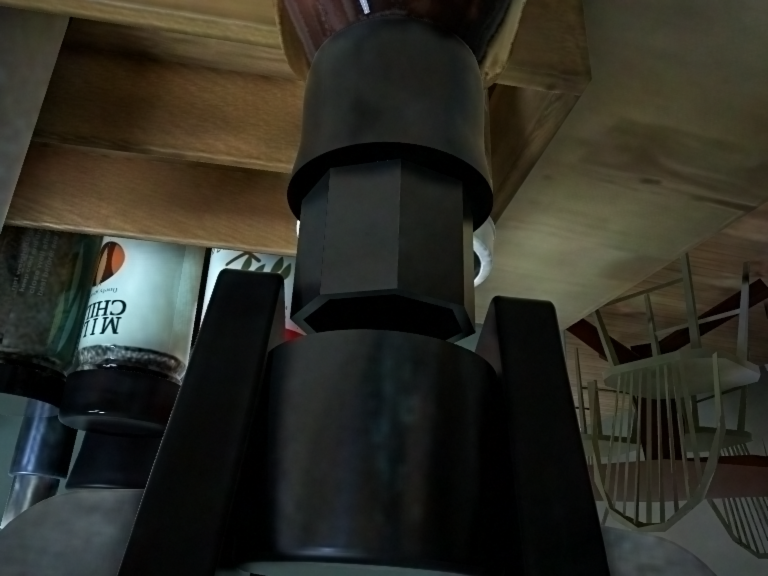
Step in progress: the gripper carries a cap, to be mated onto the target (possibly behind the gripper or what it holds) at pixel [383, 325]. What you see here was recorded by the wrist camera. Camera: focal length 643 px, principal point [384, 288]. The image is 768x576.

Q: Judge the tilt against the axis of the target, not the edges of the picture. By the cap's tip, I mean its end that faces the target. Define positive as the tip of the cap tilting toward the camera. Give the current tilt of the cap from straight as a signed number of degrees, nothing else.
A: -4.1

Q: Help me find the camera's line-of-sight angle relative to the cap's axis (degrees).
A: 69.7

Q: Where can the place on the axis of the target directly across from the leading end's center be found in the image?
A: [381, 380]

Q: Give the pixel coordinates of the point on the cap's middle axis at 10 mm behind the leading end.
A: [373, 469]

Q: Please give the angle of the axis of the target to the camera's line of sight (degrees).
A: 69.2

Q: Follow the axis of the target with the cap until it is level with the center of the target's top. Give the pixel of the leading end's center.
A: [381, 324]
